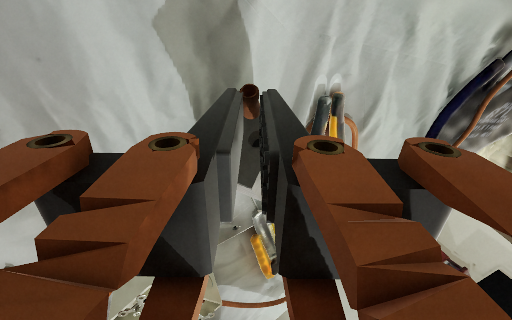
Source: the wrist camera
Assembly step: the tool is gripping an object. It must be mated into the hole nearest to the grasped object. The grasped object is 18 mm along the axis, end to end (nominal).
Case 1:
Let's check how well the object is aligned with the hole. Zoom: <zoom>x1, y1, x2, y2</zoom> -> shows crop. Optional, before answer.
<zoom>200, 70, 300, 170</zoom>
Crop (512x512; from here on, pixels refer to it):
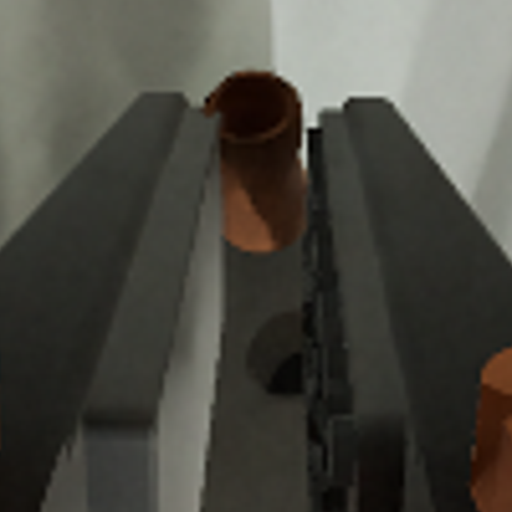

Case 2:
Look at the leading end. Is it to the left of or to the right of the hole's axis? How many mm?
2.2 mm right

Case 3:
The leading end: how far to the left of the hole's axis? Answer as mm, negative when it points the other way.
-2.2

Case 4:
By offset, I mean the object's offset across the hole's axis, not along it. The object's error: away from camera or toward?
Away from the camera.

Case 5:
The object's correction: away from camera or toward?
Toward the camera.

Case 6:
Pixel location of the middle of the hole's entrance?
(296, 352)

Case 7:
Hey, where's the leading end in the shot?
(268, 220)

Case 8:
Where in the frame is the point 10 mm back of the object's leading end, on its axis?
(259, 159)

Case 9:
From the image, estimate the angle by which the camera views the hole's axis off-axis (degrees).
28

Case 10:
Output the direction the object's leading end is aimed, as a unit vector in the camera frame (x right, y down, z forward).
[0.06, 0.36, 0.93]

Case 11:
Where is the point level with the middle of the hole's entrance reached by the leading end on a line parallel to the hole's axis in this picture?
(306, 324)

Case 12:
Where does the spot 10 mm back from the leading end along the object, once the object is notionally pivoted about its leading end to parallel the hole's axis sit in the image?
(246, 160)

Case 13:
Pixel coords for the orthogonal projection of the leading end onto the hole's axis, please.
(255, 253)
